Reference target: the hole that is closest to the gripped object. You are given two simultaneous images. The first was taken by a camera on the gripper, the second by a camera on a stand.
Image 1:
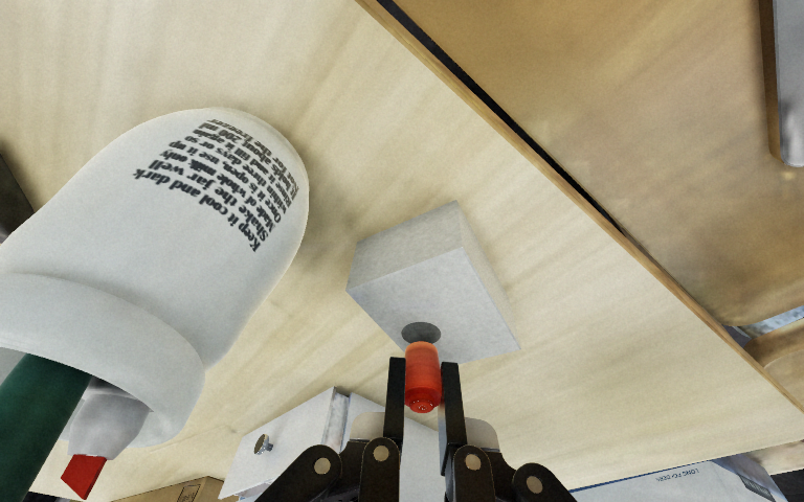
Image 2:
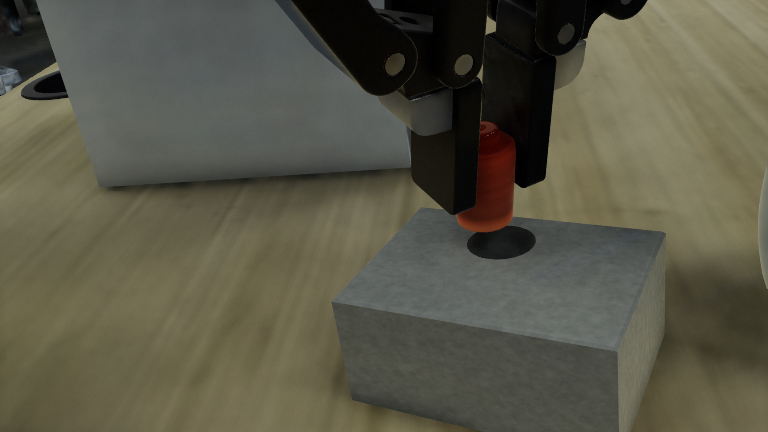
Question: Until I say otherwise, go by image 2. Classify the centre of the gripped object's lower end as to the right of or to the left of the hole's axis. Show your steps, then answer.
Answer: Leading end at [484, 218], hole at [501, 241]
Gap along the axis ≈ 5.6 mm
Pushed straight in, it lands at [486, 235]
Its miss has a component of 13.7 px to the left
Scale that way ≈ 3.56 px/mm
Offset = 13.7 / 3.56 = 3.8 mm
Answer: left
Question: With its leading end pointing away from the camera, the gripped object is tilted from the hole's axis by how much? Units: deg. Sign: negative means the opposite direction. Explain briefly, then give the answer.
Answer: If it were straight, the gripped object would be seen about 62° from end-on
It's seen about 59° from end-on
Its back end leans 62 - 59 = 3° nearer to the camera, so its leading end points further from the camera
Answer: 3
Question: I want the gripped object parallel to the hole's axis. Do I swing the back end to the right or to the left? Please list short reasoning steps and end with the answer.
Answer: Leading end at [484, 218]
20 mm back along its center line: [480, 155]
If it were straight, that would be at [478, 153]
The difference has a component of 2.1 px to the right
At about 3.72 px/mm, that's 2.1 / 3.72 = 0.6 mm
Its back end leans asin(0.6 / 20) = 2° that way, so its leading end points to the left
Answer: left
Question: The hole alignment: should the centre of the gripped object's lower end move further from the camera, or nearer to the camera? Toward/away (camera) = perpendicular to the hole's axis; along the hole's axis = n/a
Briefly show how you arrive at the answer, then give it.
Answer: Image 2: leading end at [484, 218], hole at [501, 241]
Image 1: leading end at [421, 351], hole at [421, 334]
Let g be the gap along the axis, d the offset away from image 2's camera, and s the offset to the right in image 2
s ≈ -3.8 mm
In image 2 it looks 7.1 mm out along the axis: 0.87 g + 0.49 d = 7.1
In image 1 it looks 0.2 mm across the axis (right is positive): -0.62 d - 0.78 s = 0.2
Solving: g = 5.7 mm, d = 4.5 mm
Answer: nearer
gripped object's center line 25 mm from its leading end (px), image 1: [421, 400]
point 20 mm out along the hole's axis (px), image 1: [420, 372]
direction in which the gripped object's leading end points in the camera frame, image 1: [0.04, -0.60, 0.80]
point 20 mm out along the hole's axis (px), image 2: [495, 177]
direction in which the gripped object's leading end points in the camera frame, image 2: [0.12, 0.85, 0.50]
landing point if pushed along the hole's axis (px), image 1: [421, 341]
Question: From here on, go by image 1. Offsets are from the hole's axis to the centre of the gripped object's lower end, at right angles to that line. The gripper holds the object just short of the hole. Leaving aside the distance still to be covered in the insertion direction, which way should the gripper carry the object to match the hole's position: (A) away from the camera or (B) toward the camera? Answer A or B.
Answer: B
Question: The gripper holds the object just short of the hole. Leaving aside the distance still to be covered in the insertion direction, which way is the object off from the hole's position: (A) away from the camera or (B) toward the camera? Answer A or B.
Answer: A
